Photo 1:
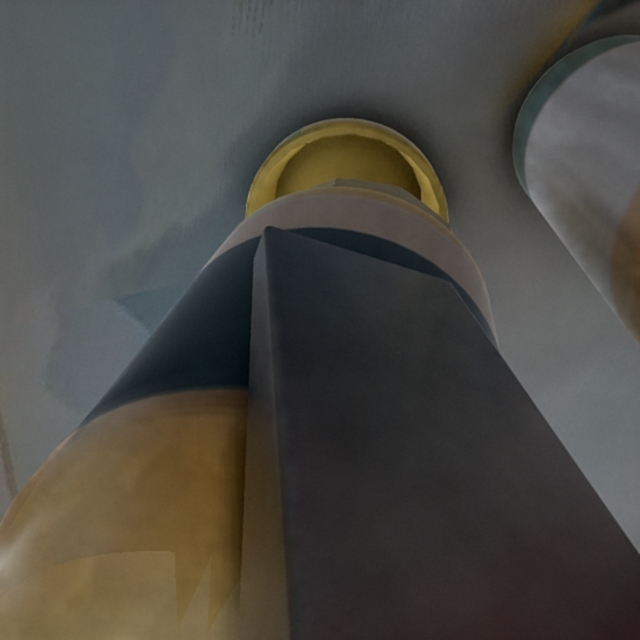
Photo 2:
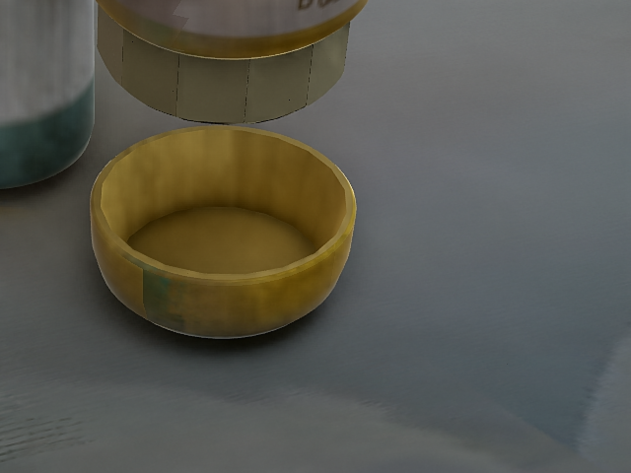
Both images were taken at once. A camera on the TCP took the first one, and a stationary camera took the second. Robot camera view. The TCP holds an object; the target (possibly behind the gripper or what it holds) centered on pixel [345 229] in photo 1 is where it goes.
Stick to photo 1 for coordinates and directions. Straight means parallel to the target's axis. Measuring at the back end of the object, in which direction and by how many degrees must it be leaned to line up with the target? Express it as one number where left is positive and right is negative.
-5°
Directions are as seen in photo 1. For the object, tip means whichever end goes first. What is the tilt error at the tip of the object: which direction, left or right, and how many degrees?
Right, 5°
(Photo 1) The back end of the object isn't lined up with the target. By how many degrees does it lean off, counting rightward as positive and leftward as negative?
-5°
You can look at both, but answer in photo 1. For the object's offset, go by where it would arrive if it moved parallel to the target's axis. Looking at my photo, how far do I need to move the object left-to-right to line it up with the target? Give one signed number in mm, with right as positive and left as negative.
-4 mm
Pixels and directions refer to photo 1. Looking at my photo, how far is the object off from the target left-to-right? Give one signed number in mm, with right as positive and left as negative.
+4 mm
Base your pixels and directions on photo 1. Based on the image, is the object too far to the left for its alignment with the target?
No
